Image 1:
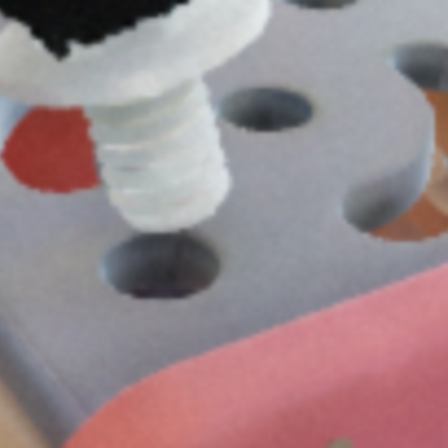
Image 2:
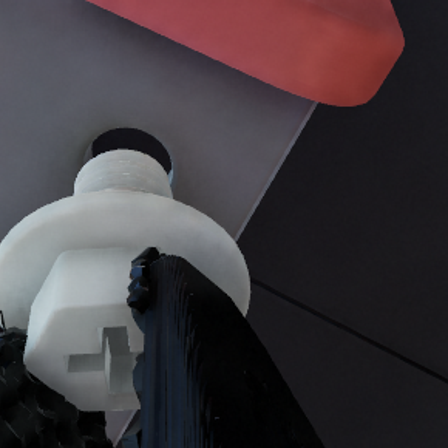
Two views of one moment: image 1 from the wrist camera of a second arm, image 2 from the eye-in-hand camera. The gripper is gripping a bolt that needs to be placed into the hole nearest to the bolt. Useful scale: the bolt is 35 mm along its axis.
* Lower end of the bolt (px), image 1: [177, 207]
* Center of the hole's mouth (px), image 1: [161, 264]
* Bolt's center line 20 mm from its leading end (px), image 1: [137, 64]
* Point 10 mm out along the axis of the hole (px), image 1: [161, 198]
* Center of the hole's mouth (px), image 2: [127, 171]
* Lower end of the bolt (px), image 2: [124, 180]
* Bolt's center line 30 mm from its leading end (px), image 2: [119, 326]
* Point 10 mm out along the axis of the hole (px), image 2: [118, 197]
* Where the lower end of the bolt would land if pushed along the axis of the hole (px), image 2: [132, 154]
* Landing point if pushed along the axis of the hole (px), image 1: [176, 276]
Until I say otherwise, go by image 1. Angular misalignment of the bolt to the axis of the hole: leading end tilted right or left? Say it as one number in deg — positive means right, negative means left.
14
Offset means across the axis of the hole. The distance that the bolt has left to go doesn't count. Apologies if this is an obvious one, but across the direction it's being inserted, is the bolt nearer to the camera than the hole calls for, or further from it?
nearer
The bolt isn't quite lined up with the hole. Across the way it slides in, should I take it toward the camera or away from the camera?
away
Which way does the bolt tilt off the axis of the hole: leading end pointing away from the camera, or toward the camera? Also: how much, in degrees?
Toward, 2°
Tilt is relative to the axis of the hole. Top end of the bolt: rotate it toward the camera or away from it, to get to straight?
Toward
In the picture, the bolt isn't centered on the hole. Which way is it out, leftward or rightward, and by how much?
Rightward, 2.0 mm
